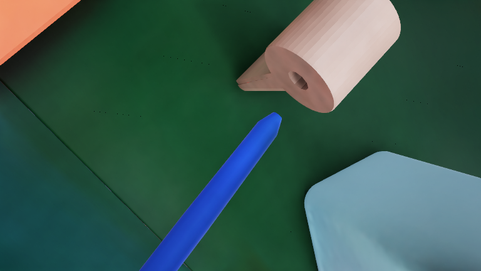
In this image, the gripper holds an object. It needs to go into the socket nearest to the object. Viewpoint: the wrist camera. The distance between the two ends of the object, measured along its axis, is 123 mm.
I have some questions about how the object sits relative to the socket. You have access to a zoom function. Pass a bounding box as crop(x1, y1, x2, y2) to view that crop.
crop(210, 60, 390, 240)
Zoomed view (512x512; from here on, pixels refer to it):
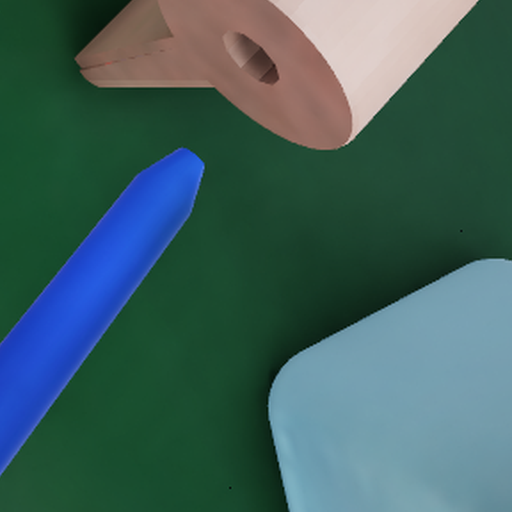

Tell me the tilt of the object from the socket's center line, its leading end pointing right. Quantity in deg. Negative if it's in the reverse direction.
-5

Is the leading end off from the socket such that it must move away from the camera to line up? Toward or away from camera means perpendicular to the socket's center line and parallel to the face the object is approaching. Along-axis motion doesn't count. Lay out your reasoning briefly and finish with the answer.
Leading end at (191, 158), socket at (250, 57)
Gap along the axis ≈ 13.5 mm
Pushed straight in, it lands at (278, 66)
Its miss has a component of 12.7 px towards the camera
Scale that way ≈ 3.91 px/mm
Offset = 12.7 / 3.91 = 3.2 mm
Answer: Yes

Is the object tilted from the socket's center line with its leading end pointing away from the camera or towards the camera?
Away

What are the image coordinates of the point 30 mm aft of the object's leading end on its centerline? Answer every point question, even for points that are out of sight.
(6, 399)
